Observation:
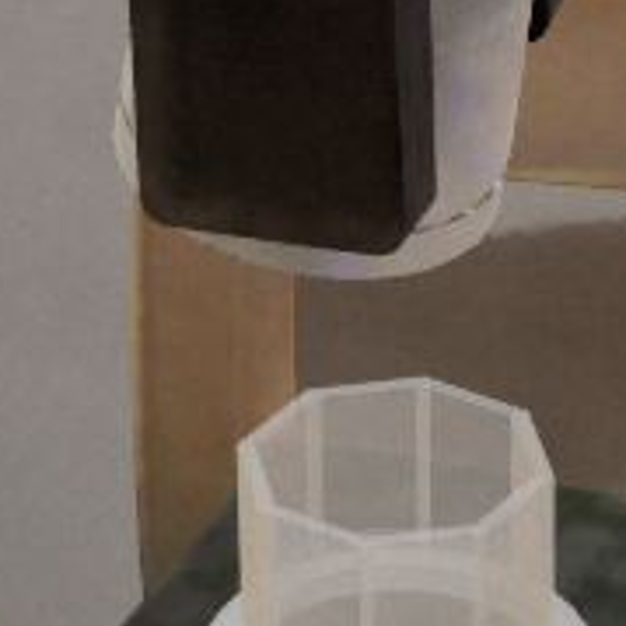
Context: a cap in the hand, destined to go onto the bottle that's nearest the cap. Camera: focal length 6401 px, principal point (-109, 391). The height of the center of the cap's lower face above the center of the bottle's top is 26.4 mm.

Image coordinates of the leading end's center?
(305, 164)
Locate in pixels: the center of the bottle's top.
(394, 460)
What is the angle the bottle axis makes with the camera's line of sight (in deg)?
57°
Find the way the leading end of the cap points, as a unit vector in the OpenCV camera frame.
[-0.13, 0.81, 0.58]
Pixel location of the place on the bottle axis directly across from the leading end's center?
(390, 177)
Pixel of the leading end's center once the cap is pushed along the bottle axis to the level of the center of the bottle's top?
(312, 446)
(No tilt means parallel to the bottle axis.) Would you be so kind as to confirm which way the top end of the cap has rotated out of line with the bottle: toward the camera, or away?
Toward
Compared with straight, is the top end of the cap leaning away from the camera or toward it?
Toward
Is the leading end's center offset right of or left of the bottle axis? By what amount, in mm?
Left, 7 mm
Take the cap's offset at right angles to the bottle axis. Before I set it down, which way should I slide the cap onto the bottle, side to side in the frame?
Right
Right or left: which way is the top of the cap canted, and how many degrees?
Right, 11 degrees
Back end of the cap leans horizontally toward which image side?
Right
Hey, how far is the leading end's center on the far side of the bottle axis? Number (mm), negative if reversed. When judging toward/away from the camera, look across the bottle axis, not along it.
2
